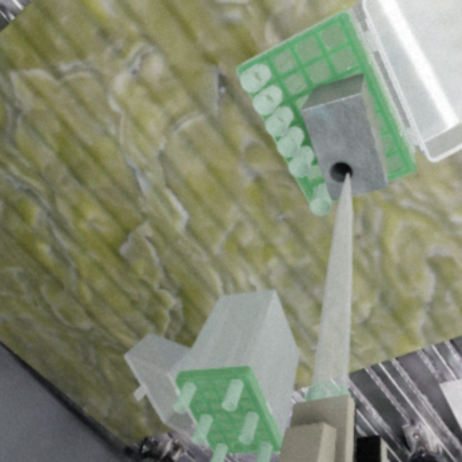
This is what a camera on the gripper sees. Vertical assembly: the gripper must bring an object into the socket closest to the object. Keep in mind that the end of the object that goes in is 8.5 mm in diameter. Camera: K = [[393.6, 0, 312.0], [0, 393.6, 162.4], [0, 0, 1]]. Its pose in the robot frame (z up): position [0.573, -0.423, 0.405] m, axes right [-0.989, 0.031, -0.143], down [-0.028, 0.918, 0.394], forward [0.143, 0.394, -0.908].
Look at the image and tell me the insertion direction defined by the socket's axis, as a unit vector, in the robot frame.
[0.00, 0.00, -1.00]
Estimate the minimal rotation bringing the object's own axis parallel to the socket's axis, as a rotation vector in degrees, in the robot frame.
[7, 1, 0]
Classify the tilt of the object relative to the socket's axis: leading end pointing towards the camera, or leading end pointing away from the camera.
towards
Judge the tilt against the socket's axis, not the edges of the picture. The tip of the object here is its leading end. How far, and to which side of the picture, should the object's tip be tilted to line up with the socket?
1.9° to the right
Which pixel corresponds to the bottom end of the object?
[348, 174]
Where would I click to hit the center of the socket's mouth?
[341, 172]
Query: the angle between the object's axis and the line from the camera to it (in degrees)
31.6
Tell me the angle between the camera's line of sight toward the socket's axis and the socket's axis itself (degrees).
25.0
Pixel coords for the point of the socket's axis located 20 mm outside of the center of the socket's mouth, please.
[338, 187]
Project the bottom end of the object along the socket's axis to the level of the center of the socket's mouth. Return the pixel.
[348, 172]
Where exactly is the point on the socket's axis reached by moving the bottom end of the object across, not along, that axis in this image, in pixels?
[341, 174]
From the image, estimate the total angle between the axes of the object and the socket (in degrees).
6.6
